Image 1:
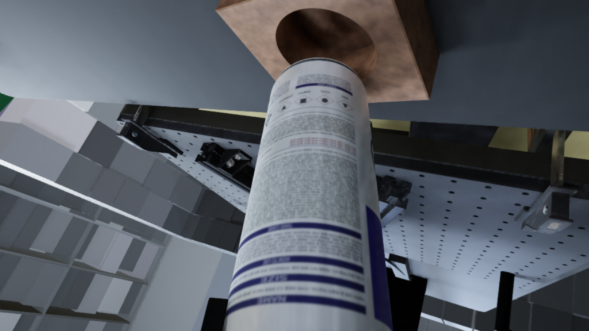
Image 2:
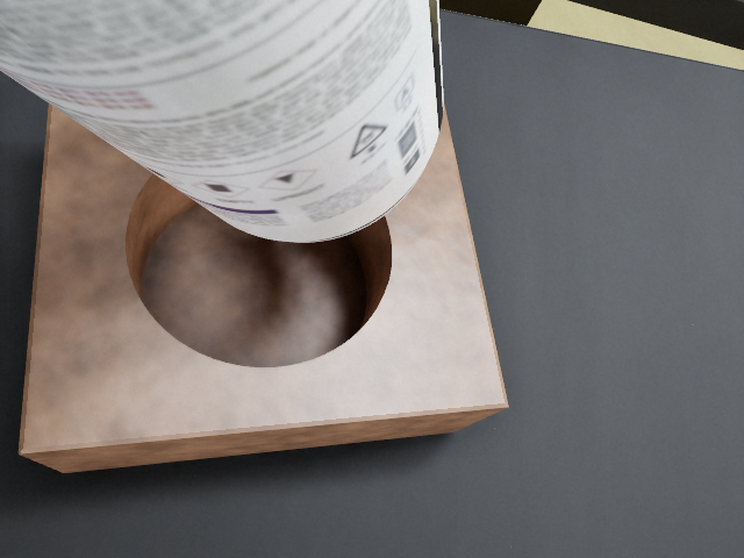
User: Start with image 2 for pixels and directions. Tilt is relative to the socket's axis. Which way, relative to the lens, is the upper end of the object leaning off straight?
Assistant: Toward the lens

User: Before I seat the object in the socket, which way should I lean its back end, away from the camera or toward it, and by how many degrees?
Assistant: Away from the camera, by 17 degrees.

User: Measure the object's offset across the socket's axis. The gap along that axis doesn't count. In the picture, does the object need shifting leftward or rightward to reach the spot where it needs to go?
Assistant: It needs shifting leftward.

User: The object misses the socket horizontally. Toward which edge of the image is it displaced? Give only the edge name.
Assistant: right

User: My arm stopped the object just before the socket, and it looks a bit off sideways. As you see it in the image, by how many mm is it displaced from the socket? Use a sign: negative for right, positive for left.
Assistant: -4.8 mm

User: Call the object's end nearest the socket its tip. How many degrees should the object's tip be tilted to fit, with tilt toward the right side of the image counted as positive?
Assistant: -19°

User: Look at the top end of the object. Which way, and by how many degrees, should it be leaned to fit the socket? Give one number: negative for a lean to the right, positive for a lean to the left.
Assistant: -19°

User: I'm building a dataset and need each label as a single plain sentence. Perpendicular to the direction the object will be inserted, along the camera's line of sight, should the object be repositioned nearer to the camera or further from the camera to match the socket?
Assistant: It should be repositioned nearer to the camera.

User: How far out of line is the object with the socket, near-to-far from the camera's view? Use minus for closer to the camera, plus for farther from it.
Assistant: +23.7 mm
